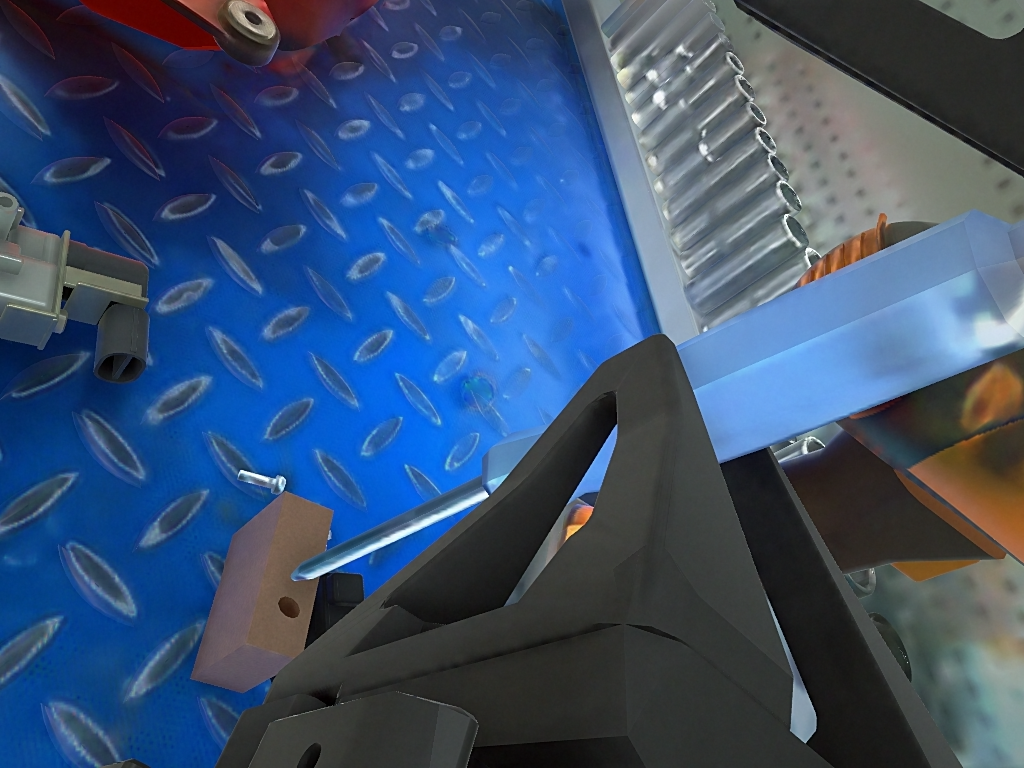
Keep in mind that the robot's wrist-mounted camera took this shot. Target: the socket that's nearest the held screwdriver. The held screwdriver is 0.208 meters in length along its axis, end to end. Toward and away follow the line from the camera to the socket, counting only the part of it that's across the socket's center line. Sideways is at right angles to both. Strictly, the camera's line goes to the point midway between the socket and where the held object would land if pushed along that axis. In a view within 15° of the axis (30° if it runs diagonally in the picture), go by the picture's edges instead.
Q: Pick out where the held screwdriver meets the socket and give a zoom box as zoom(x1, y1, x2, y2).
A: zoom(220, 540, 330, 650)
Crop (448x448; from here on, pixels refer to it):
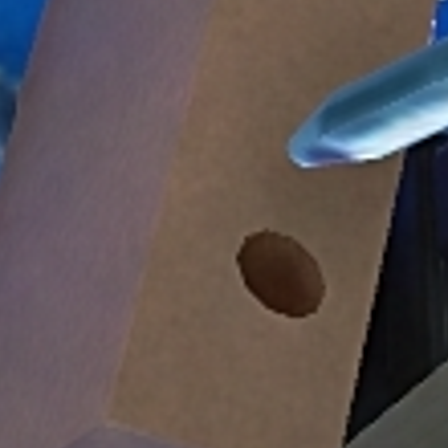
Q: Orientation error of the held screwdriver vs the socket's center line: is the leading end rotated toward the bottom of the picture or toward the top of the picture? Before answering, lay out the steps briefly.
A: Leading end at [300, 151]
10 mm back along its center line: [371, 121]
If it were straight, that would be at [367, 105]
The difference has a component of 16.4 px toward the bottom of the picture
At about 14.56 px/mm, that's 16.4 / 14.56 = 1.1 mm
Its back end leans asin(1.1 / 10) = 6° that way, so its leading end points toward the top of the picture
Answer: Up
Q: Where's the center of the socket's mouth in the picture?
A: [281, 274]
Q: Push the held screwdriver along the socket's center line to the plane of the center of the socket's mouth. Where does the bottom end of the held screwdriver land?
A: [245, 190]
